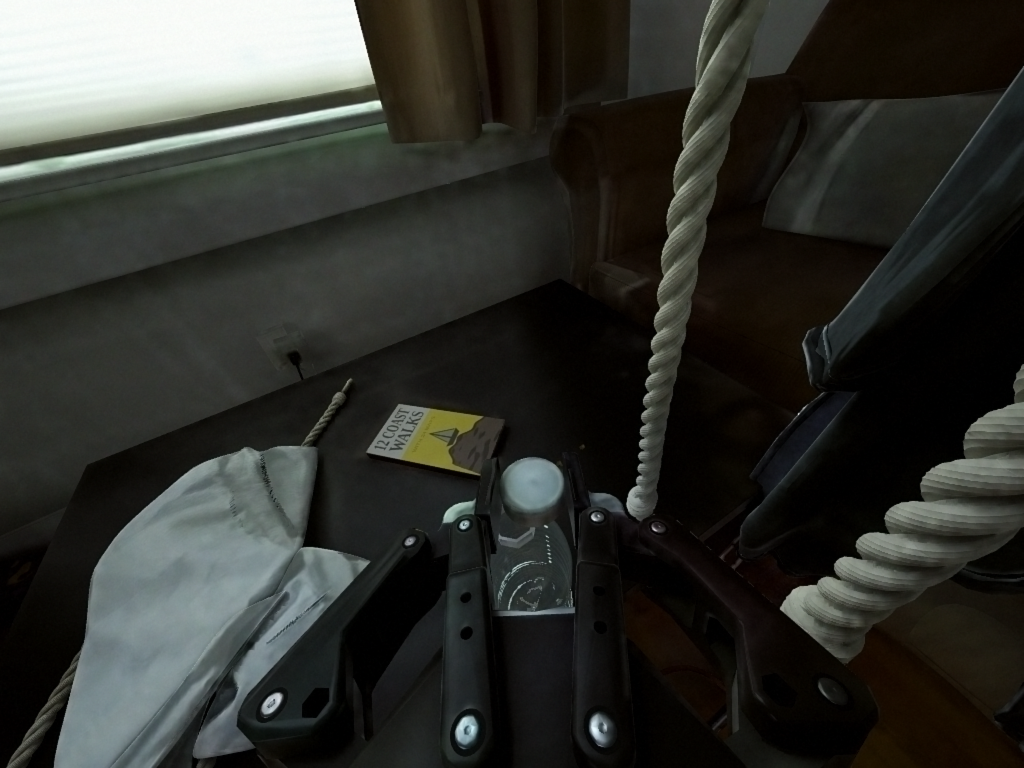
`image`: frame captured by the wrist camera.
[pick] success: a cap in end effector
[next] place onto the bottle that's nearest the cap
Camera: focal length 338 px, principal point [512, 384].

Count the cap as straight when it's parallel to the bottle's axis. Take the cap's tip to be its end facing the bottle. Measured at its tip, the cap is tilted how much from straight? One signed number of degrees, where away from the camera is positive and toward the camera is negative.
-4.3°
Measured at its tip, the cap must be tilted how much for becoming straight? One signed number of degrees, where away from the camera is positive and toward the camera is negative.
+4.3°
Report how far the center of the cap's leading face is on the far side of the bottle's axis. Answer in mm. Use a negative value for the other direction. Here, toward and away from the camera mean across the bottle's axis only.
-5
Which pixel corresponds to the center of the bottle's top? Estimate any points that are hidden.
[512, 519]
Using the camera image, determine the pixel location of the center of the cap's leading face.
[533, 497]
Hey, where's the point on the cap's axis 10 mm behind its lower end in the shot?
[531, 484]
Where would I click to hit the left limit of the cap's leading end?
[502, 504]
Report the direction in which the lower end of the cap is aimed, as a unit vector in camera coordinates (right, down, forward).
[0.13, 0.77, 0.63]
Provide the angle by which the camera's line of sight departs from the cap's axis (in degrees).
32.3°
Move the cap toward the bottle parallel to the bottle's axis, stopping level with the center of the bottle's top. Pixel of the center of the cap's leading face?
[537, 523]
